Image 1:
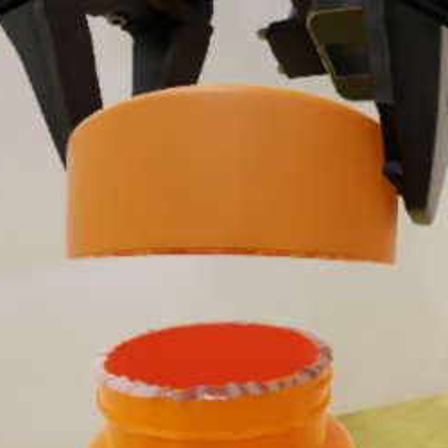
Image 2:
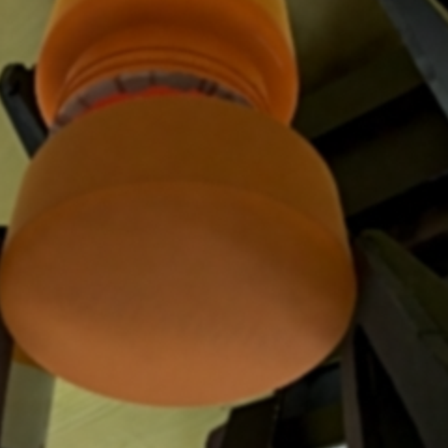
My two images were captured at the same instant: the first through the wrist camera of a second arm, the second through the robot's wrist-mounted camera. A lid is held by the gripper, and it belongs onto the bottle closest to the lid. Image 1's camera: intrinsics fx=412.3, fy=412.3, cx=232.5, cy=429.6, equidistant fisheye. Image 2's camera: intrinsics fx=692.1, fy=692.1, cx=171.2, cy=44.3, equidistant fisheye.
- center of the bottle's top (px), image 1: [212, 346]
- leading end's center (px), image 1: [230, 254]
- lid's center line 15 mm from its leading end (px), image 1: [232, 162]
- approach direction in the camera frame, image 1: [0.04, 0.88, 0.47]
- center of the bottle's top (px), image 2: [162, 165]
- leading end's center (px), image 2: [177, 227]
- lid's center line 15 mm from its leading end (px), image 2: [175, 301]
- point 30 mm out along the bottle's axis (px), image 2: [152, 311]
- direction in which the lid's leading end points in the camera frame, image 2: [0.02, -0.49, 0.87]
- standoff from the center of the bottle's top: 15.3 mm
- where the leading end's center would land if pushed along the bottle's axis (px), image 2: [180, 159]
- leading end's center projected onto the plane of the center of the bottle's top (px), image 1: [234, 345]
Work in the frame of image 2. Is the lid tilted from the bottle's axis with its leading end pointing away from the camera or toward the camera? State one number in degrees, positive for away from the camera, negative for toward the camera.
+5
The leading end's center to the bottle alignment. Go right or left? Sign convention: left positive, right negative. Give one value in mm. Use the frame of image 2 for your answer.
+3.1
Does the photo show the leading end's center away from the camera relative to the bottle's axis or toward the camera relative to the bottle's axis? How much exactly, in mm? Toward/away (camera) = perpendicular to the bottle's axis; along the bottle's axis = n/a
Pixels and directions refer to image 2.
toward, 1.8 mm
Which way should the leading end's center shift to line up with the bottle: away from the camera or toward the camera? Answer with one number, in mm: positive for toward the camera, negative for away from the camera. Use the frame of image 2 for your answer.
-1.8
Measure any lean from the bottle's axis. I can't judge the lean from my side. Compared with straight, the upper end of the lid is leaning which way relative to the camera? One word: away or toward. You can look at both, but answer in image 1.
away
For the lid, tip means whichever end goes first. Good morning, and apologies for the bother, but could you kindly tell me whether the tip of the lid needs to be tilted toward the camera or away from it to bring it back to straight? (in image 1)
Away
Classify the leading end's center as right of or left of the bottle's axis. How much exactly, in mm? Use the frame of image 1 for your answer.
right, 3.5 mm
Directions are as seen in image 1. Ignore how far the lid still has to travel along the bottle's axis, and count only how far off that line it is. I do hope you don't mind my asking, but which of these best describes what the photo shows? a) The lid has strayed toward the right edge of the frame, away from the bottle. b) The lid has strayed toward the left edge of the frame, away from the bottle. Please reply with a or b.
a
